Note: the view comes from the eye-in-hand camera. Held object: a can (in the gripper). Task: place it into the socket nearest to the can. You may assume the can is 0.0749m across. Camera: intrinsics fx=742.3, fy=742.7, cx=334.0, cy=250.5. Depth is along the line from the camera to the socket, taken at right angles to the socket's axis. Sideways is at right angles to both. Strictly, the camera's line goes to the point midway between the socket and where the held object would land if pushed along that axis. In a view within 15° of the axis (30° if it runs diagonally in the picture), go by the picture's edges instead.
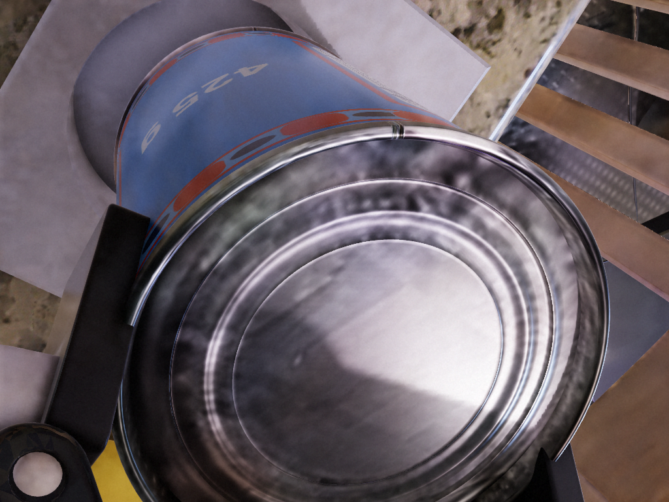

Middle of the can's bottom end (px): (254, 166)
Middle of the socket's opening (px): (213, 139)
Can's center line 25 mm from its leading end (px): (270, 194)
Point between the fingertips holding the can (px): (327, 295)

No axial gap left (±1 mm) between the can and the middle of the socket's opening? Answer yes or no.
No
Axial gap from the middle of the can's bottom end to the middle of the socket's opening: 5 mm
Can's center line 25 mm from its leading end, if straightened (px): (270, 195)
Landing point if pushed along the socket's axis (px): (251, 161)

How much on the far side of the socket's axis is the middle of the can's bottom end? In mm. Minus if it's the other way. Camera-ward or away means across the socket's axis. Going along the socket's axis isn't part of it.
11

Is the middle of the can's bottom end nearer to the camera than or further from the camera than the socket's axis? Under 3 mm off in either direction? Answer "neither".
Further

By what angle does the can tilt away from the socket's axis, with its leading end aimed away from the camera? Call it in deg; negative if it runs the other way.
1
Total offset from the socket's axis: 13 mm
